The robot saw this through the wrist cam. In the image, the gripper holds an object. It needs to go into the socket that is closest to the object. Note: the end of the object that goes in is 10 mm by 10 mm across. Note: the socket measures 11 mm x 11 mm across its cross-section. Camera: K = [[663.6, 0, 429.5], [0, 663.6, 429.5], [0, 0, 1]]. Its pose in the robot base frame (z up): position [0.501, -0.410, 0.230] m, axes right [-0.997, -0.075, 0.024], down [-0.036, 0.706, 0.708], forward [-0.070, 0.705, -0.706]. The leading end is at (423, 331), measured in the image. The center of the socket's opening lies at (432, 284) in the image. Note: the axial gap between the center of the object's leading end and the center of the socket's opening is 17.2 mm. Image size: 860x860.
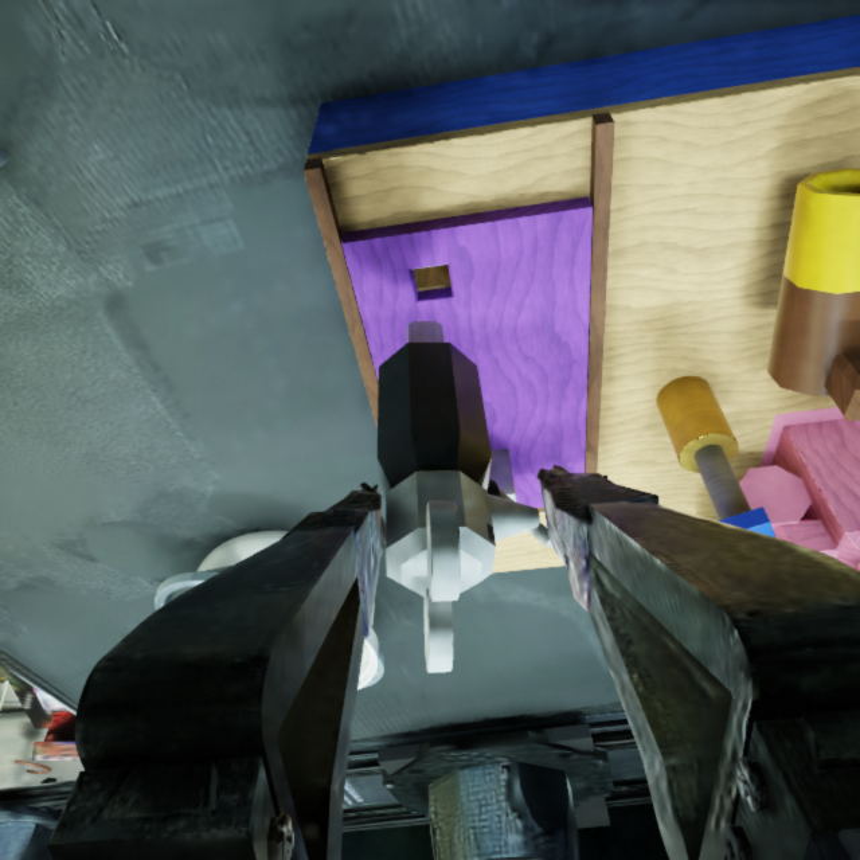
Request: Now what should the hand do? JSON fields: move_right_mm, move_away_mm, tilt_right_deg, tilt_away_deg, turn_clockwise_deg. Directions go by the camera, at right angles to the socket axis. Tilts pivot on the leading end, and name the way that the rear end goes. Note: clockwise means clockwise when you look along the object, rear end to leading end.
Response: {"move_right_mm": 3.1, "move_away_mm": -5.0, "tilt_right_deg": -1, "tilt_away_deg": 2, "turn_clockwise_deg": -10}
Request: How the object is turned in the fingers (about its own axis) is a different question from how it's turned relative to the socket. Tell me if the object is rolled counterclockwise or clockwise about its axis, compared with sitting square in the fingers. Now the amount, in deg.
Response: 5.4° clockwise
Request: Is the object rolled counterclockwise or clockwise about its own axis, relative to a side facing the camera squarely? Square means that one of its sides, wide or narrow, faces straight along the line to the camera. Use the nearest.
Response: clockwise
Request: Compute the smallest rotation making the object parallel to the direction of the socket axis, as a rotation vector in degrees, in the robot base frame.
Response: [-3, 1, 0]
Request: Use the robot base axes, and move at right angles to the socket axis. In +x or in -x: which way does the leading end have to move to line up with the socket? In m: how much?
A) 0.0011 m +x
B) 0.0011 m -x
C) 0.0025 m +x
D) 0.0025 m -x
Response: D
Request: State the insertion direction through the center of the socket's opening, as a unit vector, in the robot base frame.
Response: [0.00, 0.00, -1.00]
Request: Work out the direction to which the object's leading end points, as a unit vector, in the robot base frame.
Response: [0.02, 0.04, -1.00]
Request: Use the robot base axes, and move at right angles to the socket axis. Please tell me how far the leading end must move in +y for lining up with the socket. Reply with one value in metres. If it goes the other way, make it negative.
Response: -0.0053
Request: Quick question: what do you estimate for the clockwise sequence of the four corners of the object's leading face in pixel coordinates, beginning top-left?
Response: (410, 319), (438, 319), (437, 342), (410, 342)
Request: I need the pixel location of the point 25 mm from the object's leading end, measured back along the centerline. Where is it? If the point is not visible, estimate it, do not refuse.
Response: (427, 383)
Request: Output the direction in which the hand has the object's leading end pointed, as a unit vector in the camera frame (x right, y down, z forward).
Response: [-0.05, -0.68, 0.74]
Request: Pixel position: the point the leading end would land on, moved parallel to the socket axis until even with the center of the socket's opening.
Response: (423, 298)
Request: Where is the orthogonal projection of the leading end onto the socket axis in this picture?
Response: (433, 316)
